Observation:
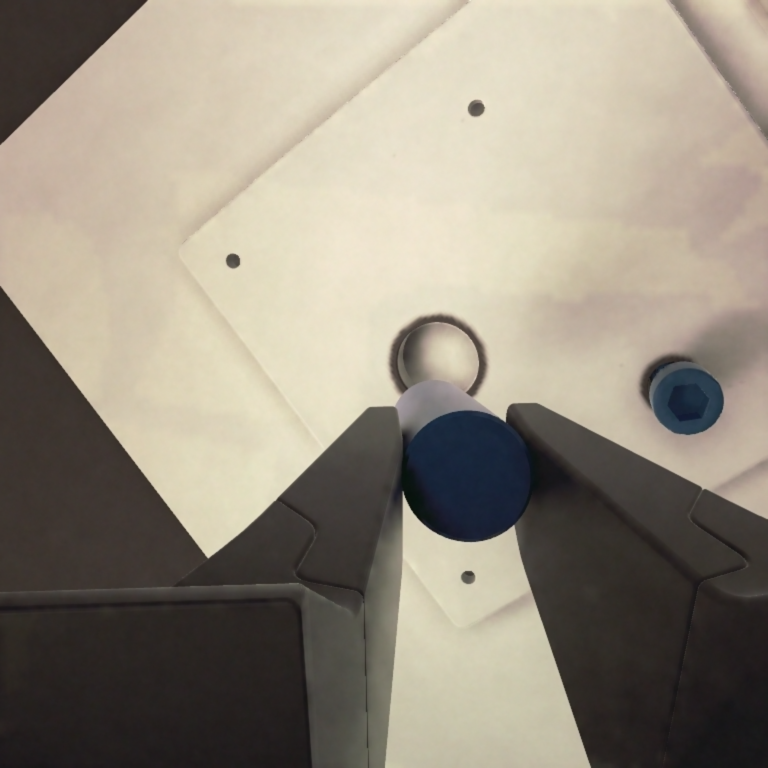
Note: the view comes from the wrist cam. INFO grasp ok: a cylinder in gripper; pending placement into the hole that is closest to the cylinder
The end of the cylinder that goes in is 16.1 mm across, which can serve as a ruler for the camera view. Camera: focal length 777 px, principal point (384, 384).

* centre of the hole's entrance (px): (437, 363)
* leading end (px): (435, 423)
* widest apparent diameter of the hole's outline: 83 px
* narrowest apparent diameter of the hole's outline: 80 px
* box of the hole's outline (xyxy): [397, 322, 478, 403]
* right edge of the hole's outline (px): (479, 364)
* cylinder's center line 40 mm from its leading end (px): (460, 463)
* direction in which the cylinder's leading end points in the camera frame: [-0.02, -0.08, 1.00]
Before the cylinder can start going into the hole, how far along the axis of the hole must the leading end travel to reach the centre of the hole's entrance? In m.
Can't tell exactly when looking along the axis: roughly 0.0260 to 0.0440 m. A side view would help.
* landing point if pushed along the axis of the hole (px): (452, 385)
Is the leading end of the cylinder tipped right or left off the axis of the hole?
left
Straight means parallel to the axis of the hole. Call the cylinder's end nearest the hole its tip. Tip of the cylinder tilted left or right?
Left
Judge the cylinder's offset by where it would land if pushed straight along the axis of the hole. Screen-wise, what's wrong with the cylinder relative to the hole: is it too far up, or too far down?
It's too far down on the screen.
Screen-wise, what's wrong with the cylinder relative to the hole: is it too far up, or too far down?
It's too far down on the screen.
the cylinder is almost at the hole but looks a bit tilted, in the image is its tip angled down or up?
its tip is angled down.
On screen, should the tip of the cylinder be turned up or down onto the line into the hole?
up
